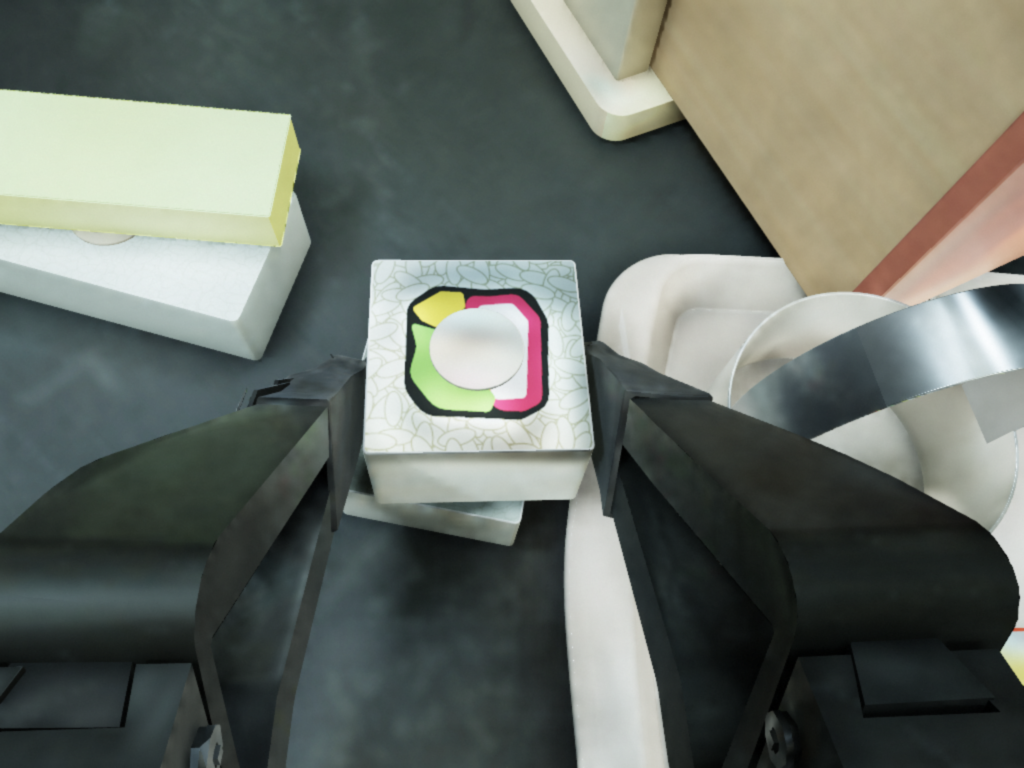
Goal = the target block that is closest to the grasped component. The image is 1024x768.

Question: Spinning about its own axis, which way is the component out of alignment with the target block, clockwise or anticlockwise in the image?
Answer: It's out anticlockwise.
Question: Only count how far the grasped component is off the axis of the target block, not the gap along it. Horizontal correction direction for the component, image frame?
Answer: left
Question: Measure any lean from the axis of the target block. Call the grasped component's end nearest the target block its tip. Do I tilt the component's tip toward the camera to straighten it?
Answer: No.
